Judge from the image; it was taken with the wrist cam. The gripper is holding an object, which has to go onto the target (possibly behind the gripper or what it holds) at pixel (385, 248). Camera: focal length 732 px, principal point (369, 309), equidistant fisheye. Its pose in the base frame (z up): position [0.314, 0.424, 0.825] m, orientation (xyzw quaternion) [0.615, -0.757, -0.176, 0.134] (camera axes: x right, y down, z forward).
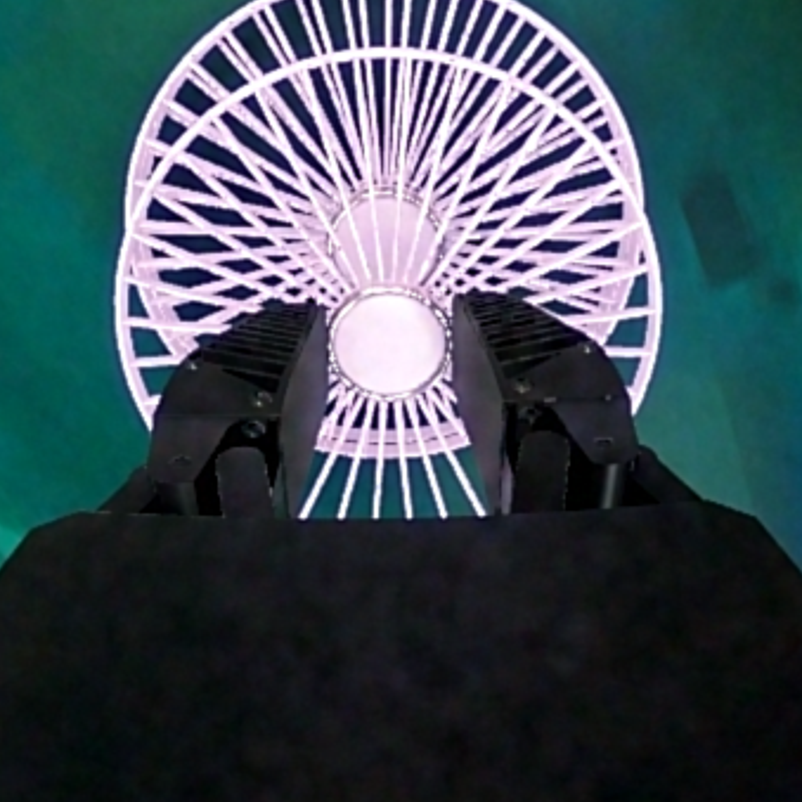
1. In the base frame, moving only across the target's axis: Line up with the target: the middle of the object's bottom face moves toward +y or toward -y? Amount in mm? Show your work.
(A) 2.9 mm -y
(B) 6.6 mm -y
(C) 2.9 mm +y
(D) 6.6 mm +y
Move to the right ≈ -0.5 mm, along [-0.18, -0.98, 0.00]
Move away from the viewer ≈ -18.8 mm, along [-0.98, 0.18, 0.00]
y: -0.5 × -0.98 + -18.8 × 0.18 = -2.9 mm
Final answer: A
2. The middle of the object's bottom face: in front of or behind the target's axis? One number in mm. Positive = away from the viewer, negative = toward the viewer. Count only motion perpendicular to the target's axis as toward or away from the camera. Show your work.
Leading end at (389, 327), target at (385, 248)
Gap along the axis ≈ 7.9 mm
Pushed straight on, it lands at (388, 314)
Its miss has a component of 65.9 px away from the viewer
Scale that way ≈ 3.49 px/mm
Offset = 65.9 / 3.49 = 18.9 mm
Final answer: +18.9
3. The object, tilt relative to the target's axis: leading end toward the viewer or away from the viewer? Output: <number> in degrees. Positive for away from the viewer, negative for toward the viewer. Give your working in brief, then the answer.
If it were straight, the object would be seen about 27° from end-on
It's seen about 22° from end-on
Its rear end leans 27 - 22 = 5° toward the viewer, so its leading end points away from the viewer
Final answer: +5
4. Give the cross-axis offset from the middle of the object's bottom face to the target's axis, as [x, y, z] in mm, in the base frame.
[18.6, -2.9, 0.0]
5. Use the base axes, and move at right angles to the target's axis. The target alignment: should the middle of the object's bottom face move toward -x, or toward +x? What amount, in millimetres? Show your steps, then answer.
Move to the right ≈ -0.5 mm, along [-0.18, -0.98, 0.00]
Move away from the viewer ≈ -18.8 mm, along [-0.98, 0.18, 0.00]
x: -0.5 × -0.18 + -18.8 × -0.98 = 18.5 mm
Final answer: +x, 18.5 mm
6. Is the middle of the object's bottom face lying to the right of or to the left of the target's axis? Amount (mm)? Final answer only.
Right, 0.5 mm
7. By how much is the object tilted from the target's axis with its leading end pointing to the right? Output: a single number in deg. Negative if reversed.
0
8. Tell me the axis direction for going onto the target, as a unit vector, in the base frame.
[0.00, 0.00, -1.00]
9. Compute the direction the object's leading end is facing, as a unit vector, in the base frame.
[-0.08, 0.01, -1.00]
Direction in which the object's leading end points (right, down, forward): [0.02, -0.35, 0.94]
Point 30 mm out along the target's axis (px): (386, 297)
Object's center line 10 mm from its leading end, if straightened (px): (389, 346)
